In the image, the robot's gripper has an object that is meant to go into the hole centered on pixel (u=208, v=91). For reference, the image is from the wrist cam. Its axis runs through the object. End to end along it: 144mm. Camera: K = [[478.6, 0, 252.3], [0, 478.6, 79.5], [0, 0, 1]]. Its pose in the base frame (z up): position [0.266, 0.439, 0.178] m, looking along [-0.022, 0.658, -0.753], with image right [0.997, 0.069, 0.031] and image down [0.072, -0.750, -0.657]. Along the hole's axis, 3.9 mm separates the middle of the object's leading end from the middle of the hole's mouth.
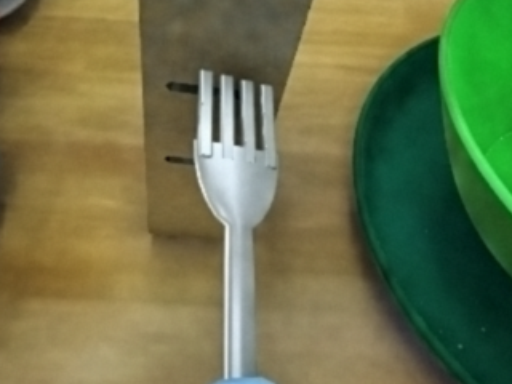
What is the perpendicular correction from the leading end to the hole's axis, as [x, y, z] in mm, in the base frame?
[-7.0, -0.2, -9.8]

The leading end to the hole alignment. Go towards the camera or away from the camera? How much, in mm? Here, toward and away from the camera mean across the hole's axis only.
10 mm away

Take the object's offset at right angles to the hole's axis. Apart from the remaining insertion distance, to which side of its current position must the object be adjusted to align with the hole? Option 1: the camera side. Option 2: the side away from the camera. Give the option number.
2

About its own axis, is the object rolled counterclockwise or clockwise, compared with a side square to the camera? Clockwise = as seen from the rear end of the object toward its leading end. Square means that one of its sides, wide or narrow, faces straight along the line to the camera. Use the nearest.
Clockwise

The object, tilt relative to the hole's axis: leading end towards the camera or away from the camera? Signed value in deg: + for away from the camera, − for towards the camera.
-10

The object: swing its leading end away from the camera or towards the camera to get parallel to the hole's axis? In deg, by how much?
10 deg away

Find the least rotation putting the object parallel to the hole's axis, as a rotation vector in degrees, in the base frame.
[-10, 0, -5]

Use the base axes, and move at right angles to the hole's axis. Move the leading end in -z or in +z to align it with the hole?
-z

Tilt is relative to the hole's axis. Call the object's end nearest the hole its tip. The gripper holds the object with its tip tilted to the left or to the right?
The tip is tilted to the left.

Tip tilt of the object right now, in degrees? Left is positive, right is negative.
+6°

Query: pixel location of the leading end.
[236, 78]

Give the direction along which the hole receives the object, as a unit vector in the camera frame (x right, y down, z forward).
[0.05, -0.75, 0.66]

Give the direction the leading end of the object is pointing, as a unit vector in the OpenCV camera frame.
[-0.03, -0.86, 0.52]

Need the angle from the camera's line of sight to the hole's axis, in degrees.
51

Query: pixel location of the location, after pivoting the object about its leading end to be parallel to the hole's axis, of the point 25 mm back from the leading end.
[227, 179]

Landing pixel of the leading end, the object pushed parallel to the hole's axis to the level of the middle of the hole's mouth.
[237, 65]
